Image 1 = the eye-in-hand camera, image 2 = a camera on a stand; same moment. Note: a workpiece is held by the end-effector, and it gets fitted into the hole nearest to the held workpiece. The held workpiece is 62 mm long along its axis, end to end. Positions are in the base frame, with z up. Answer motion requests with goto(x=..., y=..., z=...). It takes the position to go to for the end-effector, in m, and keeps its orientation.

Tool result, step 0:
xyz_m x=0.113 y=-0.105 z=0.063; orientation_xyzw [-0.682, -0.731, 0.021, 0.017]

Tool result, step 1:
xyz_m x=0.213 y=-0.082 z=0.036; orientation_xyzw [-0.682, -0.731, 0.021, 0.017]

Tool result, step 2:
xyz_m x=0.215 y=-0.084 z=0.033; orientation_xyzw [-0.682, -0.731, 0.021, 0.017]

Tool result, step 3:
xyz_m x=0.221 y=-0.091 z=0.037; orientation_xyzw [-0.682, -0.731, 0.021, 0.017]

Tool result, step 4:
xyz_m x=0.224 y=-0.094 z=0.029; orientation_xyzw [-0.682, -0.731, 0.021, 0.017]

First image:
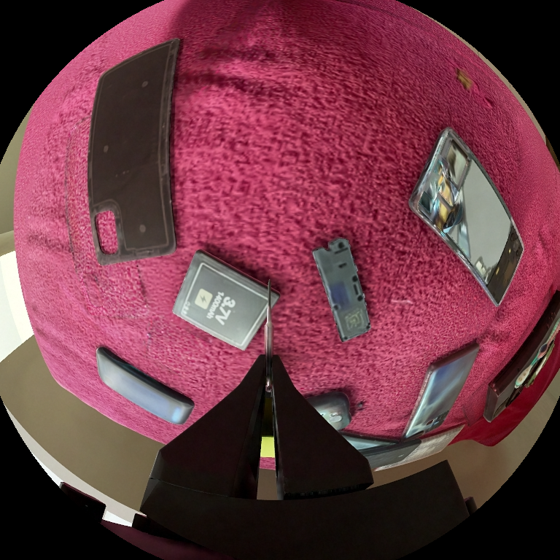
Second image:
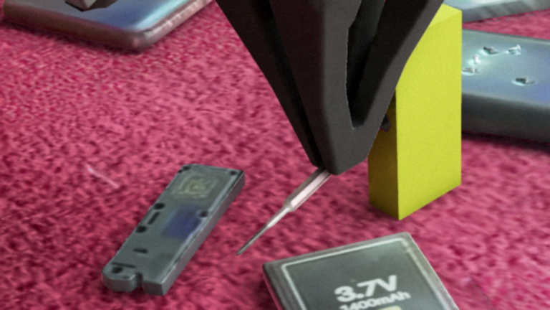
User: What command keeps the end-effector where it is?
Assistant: goto(x=0.224, y=-0.094, z=0.029)

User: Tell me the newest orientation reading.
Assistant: [-0.682, -0.731, 0.021, 0.017]
